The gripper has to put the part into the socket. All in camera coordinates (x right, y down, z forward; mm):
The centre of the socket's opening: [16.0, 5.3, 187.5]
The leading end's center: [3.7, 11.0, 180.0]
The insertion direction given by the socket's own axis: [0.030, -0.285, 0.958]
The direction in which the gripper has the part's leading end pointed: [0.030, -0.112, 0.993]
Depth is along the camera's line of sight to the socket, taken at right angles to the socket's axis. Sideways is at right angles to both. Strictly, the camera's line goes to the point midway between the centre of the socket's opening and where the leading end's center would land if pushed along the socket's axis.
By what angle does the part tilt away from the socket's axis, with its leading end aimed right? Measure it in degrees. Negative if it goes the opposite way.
-1
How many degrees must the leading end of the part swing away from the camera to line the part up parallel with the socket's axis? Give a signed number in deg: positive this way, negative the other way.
-10
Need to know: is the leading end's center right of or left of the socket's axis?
left
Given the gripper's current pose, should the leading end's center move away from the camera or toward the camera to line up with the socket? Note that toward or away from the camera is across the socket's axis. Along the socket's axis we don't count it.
toward
